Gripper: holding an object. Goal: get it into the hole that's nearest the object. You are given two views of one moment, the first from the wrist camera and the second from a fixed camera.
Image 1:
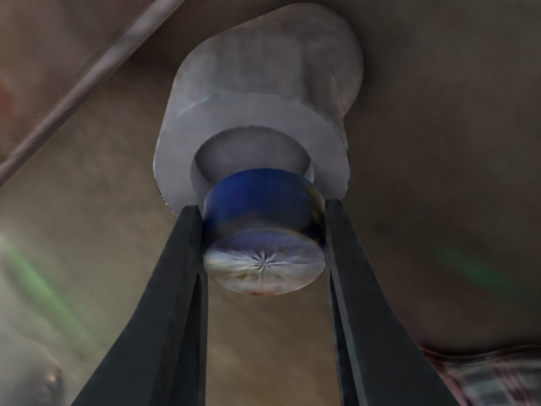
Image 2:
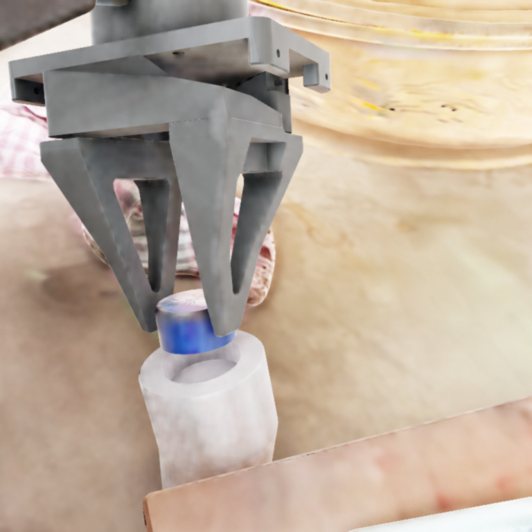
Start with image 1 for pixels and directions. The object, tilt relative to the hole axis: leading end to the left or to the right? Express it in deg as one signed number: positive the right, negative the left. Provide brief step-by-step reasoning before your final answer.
Leading end at (264, 210)
10 mm back along its center line: (264, 242)
If it were straight, that would be at (263, 238)
The difference has a component of 0.8 px to the right
At about 4.23 px/mm, that's 0.8 / 4.23 = 0.2 mm
Its back end leans asin(0.2 / 10) = 1° that way, so its leading end points to the left
Final answer: -1

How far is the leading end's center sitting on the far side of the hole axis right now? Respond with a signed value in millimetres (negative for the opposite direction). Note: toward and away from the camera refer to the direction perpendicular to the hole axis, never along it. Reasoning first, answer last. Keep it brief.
Image 1: leading end at (264, 210), hole at (252, 177)
Image 2: leading end at (198, 338), hole at (201, 360)
Let g be the gap along the axis, d the offset away from image 1's camera, and s the offset to the right in image 1
s ≈ 3.2 mm
In image 1 it looks 7.9 mm out along the axis: 0.63 g + 0.78 d - 0.01 s = 7.9
In image 2 it looks 8.5 mm out along the axis: 0.87 g + 0.38 d + 0.32 s = 8.5
Solving: g = 6.4 mm, d = 5.0 mm
Final answer: 5.0

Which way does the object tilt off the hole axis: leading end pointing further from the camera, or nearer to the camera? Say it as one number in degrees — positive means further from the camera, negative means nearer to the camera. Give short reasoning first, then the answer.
If it were straight, the object would be seen about 42° from end-on
It's seen about 50° from end-on
Its back end leans 50 - 42 = 8° further from the camera, so its leading end points nearer to the camera
Final answer: -8

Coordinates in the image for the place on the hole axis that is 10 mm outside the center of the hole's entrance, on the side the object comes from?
(251, 204)

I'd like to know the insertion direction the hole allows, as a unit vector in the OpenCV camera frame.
[0.00, -0.66, 0.75]

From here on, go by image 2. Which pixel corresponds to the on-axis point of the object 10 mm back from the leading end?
(194, 314)

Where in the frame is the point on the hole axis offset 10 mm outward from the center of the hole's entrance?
(196, 338)

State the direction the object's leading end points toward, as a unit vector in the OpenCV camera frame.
[0.12, 0.96, 0.26]

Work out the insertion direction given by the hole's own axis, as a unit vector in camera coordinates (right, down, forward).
[0.16, 0.91, 0.38]

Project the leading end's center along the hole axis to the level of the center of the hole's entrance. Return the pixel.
(201, 352)

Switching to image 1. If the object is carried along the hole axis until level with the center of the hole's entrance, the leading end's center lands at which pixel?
(264, 193)

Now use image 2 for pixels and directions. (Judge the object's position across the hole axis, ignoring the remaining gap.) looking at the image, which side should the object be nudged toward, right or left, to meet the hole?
left
